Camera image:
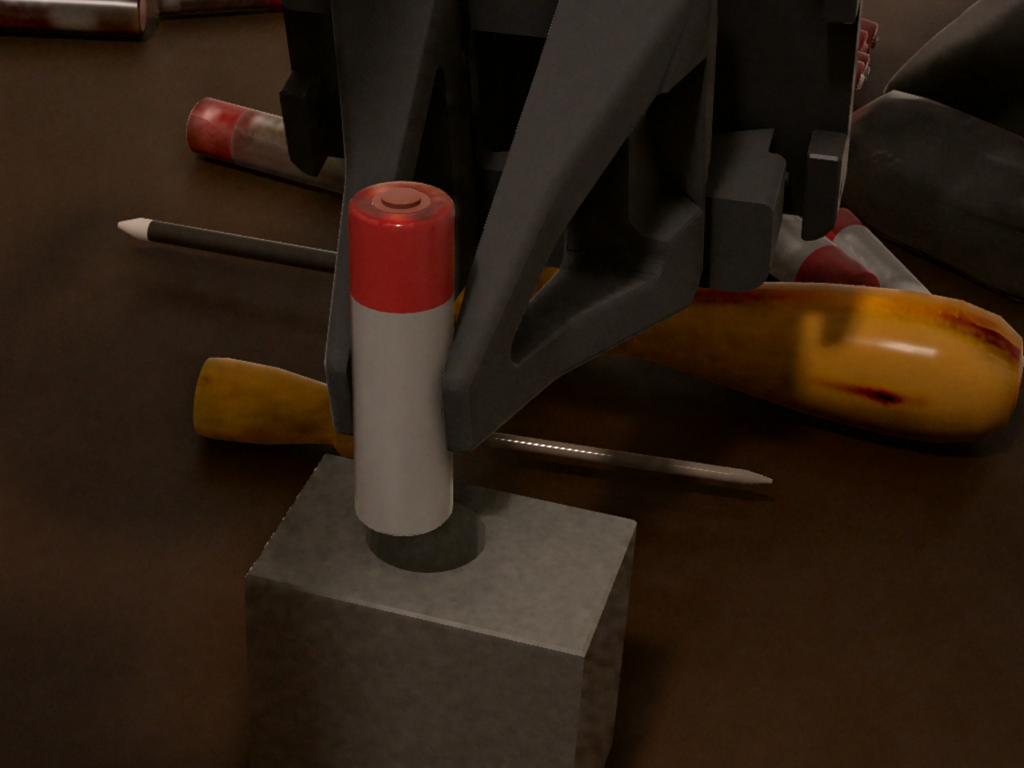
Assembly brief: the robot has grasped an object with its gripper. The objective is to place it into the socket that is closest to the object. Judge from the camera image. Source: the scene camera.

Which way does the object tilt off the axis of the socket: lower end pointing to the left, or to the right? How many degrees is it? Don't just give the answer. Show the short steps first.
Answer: Lower end at (403, 510)
50 mm back along its center line: (401, 195)
If it were straight, that would be at (412, 206)
The difference has a component of 11.5 px to the left
At about 7.63 px/mm, that's 11.5 / 7.63 = 1.5 mm
Its back end leans asin(1.5 / 50) = 2° that way, so its lower end points to the right
=> 2° right
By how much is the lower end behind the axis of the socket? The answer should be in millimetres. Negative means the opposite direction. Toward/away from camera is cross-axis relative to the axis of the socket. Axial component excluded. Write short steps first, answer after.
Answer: Lower end at (403, 510), socket at (426, 534)
Gap along the axis ≈ 5.7 mm
Pushed straight in, it lands at (403, 541)
Its miss has a component of 8.4 px toward the viewer
Scale that way ≈ 4.22 px/mm
Offset = 8.4 / 4.22 = 2.0 mm
=> -2.0
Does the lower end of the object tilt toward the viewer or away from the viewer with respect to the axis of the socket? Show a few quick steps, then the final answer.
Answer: If it were straight, the object would be seen about 53° from end-on
It's seen about 56° from end-on
Its back end leans 56 - 53 = 3° away from the viewer, so its lower end points toward the viewer
=> toward
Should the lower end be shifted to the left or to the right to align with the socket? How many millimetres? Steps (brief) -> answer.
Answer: Lower end at (403, 510), socket at (426, 534)
Gap along the axis ≈ 5.7 mm
Pushed straight in, it lands at (403, 541)
Its miss has a component of 22.9 px to the left
Scale that way ≈ 6.81 px/mm
Offset = 22.9 / 6.81 = 3.4 mm
=> 3.4 mm right
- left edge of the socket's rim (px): (364, 532)
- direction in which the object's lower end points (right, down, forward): [-0.02, 0.87, 0.50]
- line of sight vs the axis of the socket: 52°
